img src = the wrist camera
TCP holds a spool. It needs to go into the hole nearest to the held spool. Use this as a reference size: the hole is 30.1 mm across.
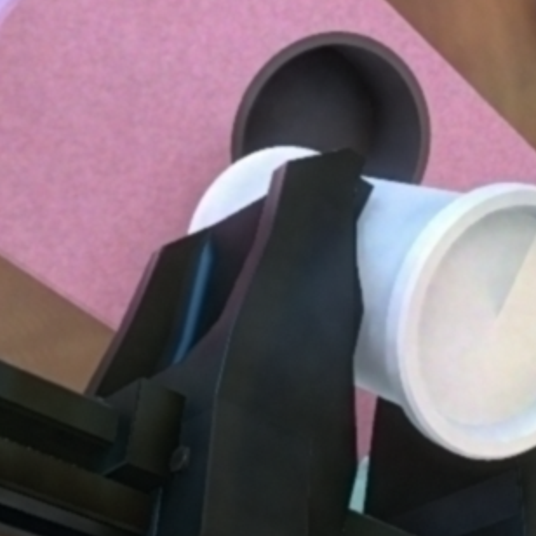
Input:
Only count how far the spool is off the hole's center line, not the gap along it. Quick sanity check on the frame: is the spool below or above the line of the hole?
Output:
Below

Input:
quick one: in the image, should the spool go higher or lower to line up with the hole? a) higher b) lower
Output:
a

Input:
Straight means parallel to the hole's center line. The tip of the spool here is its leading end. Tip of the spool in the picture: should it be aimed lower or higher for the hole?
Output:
higher

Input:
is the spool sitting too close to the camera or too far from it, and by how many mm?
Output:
too close to the camera, 8.0 mm

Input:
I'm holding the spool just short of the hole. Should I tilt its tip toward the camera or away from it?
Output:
Away from the camera.

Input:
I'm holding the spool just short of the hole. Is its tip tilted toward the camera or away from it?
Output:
Toward the camera.

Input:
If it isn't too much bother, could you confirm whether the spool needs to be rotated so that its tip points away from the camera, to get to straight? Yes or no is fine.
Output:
Yes
